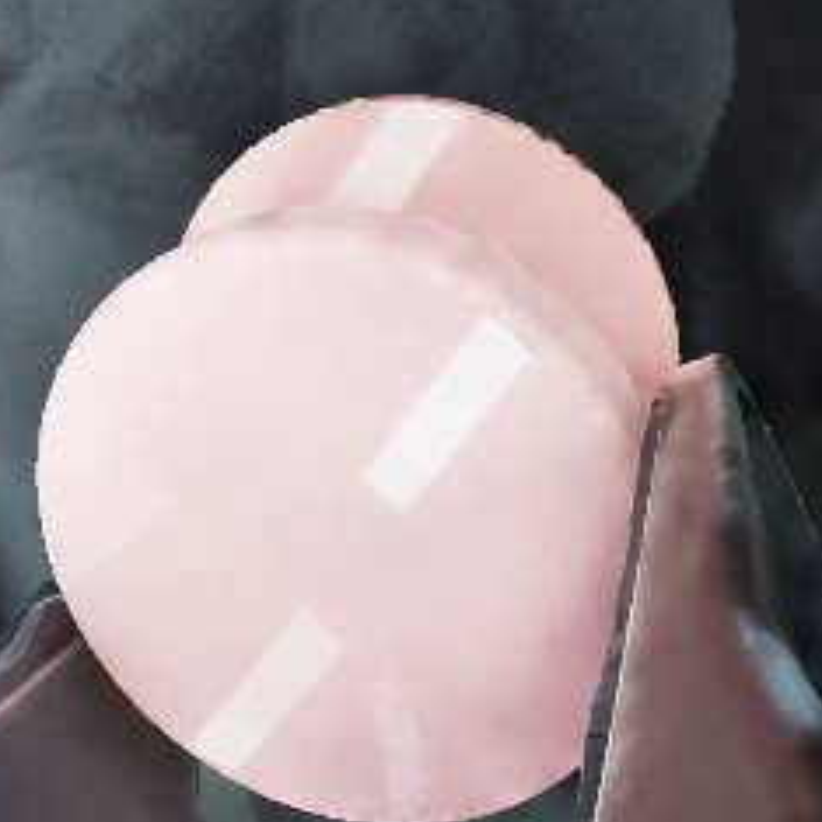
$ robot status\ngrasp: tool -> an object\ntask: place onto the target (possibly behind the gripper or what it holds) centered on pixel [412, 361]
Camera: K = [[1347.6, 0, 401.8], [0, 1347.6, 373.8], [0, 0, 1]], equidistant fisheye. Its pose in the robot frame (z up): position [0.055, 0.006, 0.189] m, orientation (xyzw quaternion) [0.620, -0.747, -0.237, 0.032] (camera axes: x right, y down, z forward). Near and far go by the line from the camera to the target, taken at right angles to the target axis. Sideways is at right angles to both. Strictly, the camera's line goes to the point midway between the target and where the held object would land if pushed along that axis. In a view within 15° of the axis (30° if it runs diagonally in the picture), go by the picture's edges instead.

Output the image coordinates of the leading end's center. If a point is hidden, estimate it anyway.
(355, 519)
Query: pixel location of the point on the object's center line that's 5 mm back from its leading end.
(335, 545)
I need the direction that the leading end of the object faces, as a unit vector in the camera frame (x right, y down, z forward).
[0.31, -0.34, 0.89]
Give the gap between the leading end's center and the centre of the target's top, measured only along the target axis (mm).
30
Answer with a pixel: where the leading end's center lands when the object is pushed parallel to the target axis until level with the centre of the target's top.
(431, 384)
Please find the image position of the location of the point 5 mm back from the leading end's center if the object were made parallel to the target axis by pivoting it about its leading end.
(339, 548)
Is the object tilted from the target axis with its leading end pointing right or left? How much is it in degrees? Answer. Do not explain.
4.7° right
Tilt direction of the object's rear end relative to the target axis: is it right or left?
left
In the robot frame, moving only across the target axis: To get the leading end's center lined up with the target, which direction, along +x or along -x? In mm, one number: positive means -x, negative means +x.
-3
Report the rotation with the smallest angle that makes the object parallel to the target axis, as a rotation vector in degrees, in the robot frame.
[3, -4, 0]
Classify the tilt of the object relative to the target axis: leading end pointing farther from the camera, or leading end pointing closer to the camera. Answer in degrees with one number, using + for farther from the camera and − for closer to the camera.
0.9
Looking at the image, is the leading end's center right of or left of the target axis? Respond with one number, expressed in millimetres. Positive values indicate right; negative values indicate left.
3
